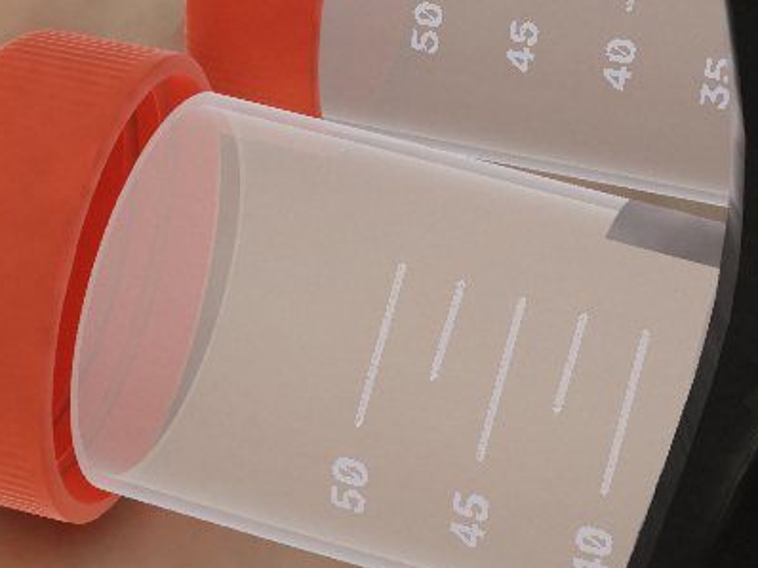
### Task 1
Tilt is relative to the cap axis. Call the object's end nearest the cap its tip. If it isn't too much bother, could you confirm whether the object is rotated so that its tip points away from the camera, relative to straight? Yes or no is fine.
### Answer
Yes
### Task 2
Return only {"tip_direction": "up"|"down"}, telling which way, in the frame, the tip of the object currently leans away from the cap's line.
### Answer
{"tip_direction": "up"}
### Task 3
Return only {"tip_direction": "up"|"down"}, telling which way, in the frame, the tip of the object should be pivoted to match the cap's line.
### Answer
{"tip_direction": "down"}
